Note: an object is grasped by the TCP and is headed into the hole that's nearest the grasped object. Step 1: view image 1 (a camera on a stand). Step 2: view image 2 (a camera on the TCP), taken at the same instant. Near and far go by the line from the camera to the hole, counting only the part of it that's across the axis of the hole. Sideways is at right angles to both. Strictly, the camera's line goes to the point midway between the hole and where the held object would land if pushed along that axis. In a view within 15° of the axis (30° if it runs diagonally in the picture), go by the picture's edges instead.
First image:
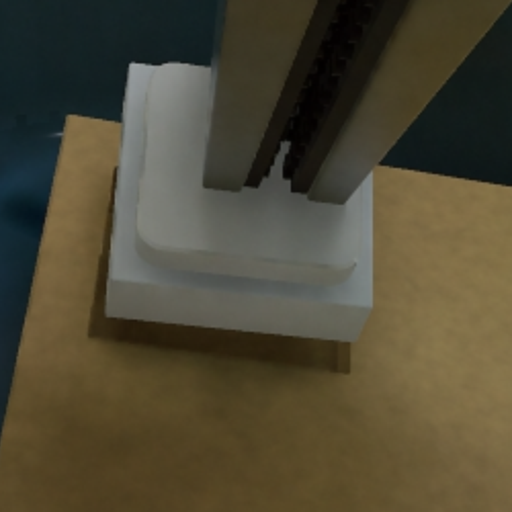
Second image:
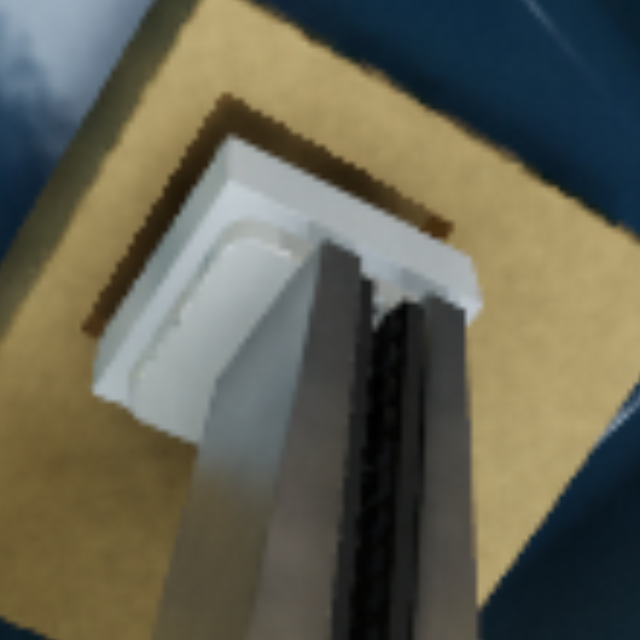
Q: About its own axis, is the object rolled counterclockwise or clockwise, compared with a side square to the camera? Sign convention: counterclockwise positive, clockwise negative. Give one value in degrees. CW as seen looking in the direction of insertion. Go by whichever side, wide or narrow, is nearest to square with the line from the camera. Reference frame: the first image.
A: +11.4

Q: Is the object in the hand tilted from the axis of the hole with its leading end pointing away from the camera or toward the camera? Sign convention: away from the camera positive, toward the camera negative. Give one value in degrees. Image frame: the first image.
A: +17.3

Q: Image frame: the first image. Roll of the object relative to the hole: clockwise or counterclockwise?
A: counterclockwise

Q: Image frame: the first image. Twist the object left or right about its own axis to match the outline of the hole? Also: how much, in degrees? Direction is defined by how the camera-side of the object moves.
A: left, 3.1°

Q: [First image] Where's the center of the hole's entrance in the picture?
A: [227, 265]

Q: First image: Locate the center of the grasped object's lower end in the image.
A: [237, 222]

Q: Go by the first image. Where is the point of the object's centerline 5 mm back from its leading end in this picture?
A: [243, 201]

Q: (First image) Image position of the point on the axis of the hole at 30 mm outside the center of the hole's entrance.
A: [266, 80]

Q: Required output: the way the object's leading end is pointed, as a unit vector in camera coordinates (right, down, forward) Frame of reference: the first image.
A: [-0.21, 0.44, 0.87]

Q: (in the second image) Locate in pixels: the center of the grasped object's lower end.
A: [281, 300]

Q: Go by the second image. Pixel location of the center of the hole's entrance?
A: [269, 277]

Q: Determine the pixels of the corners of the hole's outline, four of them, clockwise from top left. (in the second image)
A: [222, 90], [455, 225], [311, 447], [79, 330]

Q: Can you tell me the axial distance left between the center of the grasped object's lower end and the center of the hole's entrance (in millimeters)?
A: 8 mm

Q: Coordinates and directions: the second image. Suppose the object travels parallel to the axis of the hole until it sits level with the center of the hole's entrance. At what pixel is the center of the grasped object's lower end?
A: [270, 278]

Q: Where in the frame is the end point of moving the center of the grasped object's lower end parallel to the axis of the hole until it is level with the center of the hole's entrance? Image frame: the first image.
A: [227, 266]
